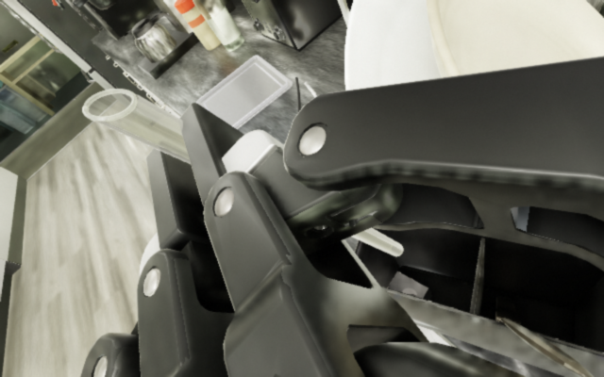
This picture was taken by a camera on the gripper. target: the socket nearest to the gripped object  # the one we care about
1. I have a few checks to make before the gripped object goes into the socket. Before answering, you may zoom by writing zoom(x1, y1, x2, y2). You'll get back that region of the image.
zoom(370, 220, 500, 350)
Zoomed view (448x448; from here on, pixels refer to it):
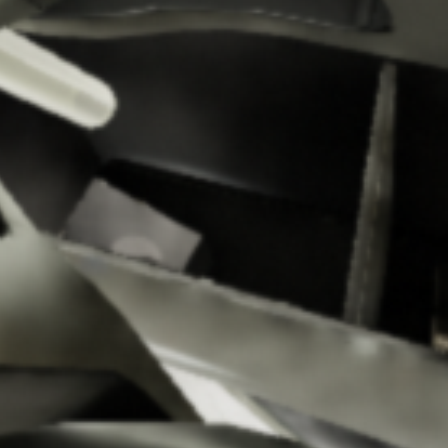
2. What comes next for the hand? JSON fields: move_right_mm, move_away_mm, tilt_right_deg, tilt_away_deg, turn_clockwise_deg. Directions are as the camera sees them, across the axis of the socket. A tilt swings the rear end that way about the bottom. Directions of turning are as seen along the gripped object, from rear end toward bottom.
{"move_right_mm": -9.5, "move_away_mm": -3.2, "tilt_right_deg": 13, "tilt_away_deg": 8, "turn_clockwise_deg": 0}
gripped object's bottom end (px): (91, 104)
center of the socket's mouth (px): (134, 260)
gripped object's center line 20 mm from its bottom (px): (59, 87)
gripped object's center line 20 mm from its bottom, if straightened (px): (71, 65)
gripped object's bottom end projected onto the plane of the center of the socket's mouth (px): (159, 235)
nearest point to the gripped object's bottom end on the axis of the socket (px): (58, 136)
